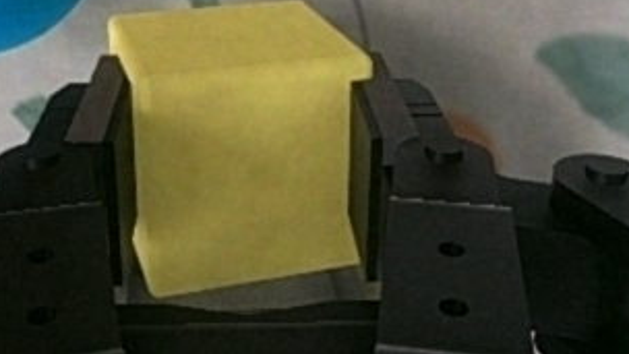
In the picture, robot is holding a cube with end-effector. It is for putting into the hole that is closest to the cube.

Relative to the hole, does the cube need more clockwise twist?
Yes.

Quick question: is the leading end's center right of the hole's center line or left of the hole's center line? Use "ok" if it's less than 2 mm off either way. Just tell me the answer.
ok

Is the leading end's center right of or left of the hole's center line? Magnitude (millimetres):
Right, 0.2 mm

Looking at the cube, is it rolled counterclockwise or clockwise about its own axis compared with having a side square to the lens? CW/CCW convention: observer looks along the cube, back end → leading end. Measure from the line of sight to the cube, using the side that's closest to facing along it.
Counterclockwise

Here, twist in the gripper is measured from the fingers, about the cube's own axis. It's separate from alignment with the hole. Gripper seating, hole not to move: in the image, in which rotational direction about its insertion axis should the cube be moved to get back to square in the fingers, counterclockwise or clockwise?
Clockwise

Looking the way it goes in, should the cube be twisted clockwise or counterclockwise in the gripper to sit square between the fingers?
It should be twisted clockwise in the gripper.

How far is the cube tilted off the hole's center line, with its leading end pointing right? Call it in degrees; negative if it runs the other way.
0.4

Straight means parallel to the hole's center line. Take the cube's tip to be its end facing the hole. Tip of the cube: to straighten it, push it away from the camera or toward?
Toward

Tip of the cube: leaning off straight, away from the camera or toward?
Away

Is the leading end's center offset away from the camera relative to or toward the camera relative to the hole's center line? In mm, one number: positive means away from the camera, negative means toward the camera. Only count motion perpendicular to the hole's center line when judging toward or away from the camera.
4.6

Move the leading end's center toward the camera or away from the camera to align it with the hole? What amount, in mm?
Toward, 4.6 mm
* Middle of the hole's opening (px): (234, 249)
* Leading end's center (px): (235, 229)
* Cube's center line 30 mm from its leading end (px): (232, 67)
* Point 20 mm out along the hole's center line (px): (233, 139)
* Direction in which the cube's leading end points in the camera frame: [0.01, 0.95, 0.30]
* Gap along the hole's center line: 1.3 mm
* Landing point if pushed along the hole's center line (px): (235, 236)
